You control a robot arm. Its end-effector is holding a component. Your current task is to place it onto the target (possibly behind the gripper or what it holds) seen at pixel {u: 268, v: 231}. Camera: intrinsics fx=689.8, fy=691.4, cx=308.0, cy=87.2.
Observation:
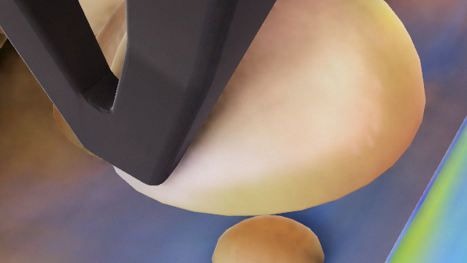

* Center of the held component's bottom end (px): (264, 102)
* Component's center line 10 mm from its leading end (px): (257, 55)
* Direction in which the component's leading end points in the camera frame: [0.10, 0.81, 0.57]
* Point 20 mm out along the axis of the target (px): (266, 161)
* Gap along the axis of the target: 34 mm
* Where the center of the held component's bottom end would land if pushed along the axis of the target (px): (267, 230)
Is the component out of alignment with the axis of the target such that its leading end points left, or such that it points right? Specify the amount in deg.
Right, 6°
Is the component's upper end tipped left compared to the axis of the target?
Yes
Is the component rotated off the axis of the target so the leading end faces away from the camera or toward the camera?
Toward
